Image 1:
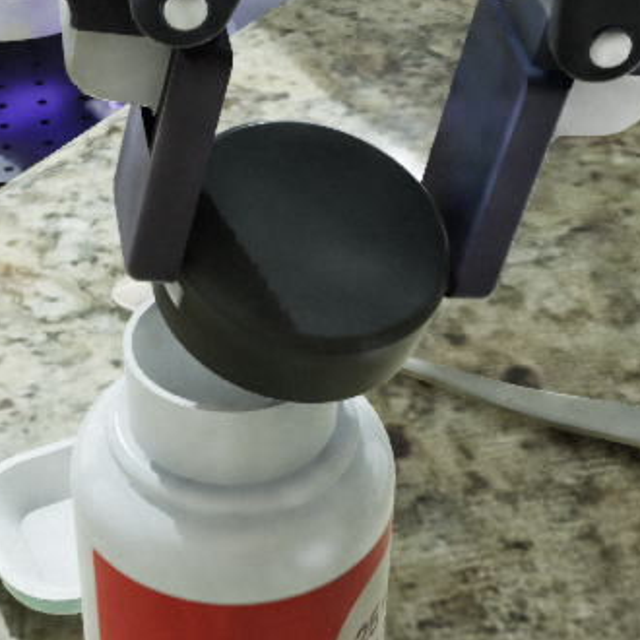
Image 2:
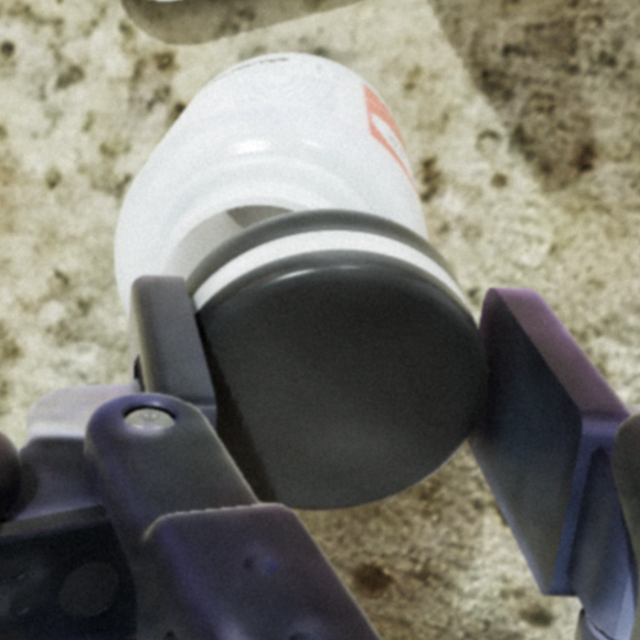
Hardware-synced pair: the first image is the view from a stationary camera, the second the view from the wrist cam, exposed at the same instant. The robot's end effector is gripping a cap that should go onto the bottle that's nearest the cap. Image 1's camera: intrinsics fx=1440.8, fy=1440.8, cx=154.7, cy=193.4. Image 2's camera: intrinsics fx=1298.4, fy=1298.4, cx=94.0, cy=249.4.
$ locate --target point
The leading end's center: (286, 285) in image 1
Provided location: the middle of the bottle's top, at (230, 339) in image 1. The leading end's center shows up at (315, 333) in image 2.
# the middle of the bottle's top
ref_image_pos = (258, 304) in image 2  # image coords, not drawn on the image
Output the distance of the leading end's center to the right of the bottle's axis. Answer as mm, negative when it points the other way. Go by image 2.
8.2
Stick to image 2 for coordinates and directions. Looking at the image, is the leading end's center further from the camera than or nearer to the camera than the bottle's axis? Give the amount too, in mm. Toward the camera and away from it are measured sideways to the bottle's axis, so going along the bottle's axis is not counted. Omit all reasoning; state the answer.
Further, 0.1 mm
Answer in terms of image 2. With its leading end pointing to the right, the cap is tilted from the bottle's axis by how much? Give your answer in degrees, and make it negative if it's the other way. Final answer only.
-10.4
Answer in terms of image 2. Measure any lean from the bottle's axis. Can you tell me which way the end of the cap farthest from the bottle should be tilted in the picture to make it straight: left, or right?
Left
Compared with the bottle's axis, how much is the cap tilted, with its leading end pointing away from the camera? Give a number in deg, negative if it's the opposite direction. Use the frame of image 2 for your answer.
-17.3
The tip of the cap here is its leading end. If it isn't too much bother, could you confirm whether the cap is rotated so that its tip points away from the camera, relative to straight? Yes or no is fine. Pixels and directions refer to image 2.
No
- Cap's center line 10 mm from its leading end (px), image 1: (304, 242)
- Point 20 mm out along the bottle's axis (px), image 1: (229, 227)
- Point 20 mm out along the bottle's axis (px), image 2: (249, 350)
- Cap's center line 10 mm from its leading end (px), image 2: (325, 379)
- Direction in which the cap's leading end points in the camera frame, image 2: [0.01, -0.54, 0.84]
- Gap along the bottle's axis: 9.3 mm
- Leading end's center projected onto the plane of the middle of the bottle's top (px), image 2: (316, 312)
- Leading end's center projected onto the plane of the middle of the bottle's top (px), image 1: (285, 335)
